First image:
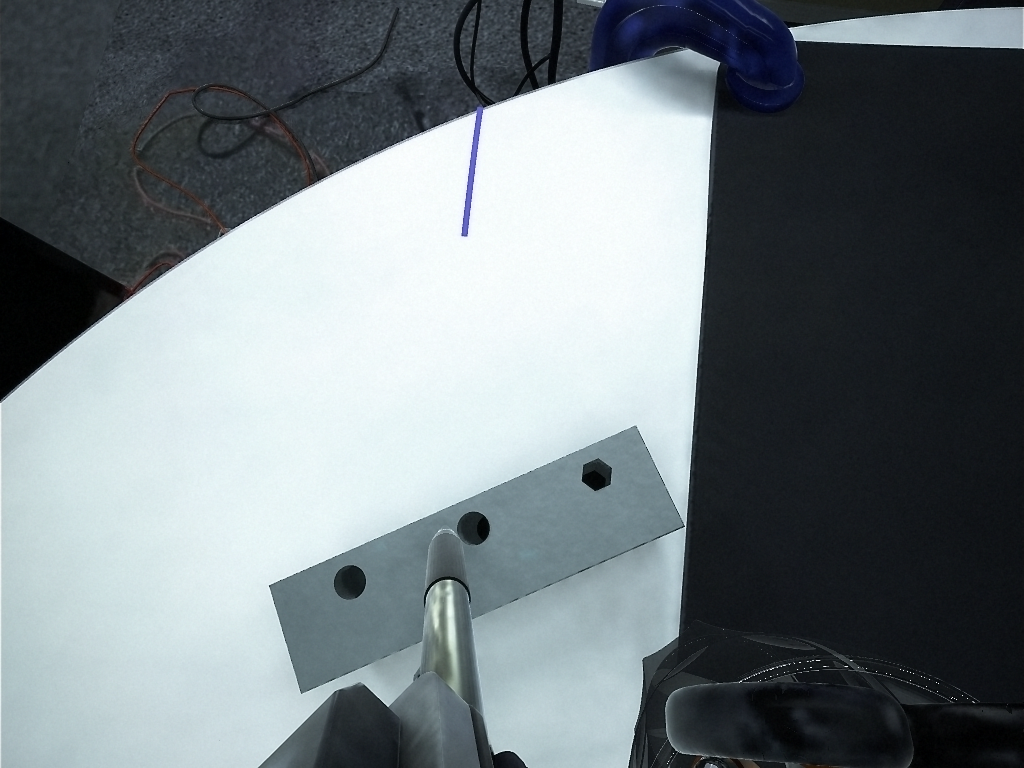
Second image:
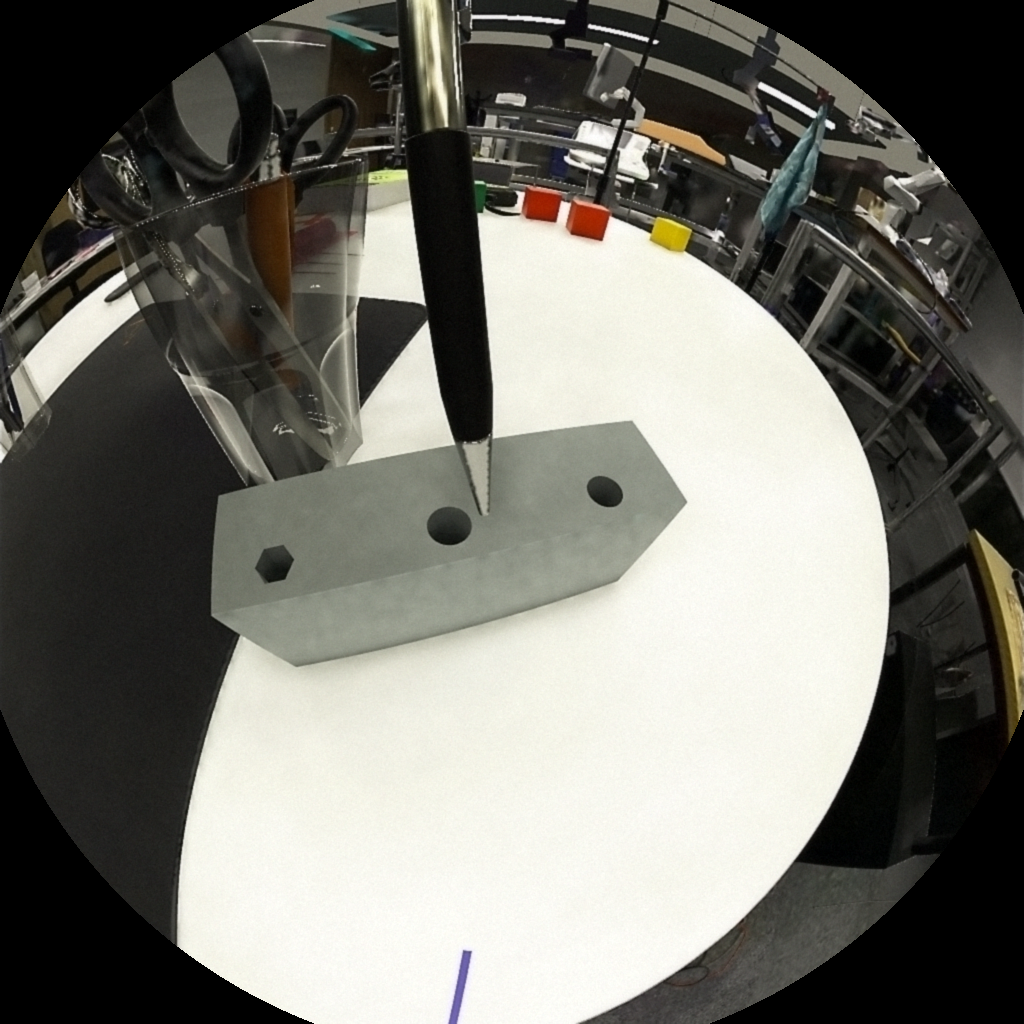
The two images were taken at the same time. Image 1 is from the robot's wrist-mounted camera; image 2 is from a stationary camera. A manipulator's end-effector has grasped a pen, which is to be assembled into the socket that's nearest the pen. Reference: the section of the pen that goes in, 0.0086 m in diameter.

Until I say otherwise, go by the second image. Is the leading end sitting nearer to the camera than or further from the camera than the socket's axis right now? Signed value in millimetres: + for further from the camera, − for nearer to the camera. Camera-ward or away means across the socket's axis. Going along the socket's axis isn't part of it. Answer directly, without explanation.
-0.2

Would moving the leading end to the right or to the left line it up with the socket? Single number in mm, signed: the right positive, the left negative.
-7.3

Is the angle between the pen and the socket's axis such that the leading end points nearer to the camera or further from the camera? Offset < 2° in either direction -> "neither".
nearer

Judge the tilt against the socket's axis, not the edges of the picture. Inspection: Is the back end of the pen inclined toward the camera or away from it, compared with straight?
The back end is inclined 12° away from the camera.

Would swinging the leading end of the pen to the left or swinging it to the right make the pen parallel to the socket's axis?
left

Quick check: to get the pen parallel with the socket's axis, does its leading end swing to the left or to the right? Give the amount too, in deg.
left, 12°

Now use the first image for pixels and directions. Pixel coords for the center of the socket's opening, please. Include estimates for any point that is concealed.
(473, 528)

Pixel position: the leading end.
(445, 528)

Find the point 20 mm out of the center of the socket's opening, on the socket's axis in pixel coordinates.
(461, 528)

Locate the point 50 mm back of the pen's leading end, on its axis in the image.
(446, 574)

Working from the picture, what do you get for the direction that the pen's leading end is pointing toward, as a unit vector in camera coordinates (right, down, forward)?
[-0.11, 0.04, 0.99]

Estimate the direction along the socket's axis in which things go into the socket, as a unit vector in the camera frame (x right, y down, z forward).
[0.10, 0.23, 0.97]

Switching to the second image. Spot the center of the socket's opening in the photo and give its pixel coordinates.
(449, 525)

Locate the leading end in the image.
(484, 512)

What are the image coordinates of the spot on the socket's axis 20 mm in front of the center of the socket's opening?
(450, 466)

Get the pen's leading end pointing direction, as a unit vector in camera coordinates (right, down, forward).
[0.06, 0.71, 0.70]

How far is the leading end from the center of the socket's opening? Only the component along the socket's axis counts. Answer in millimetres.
6.5 mm

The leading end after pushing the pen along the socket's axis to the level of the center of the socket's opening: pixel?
(481, 529)

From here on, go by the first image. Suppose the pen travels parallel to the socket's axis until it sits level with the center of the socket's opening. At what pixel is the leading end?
(449, 528)
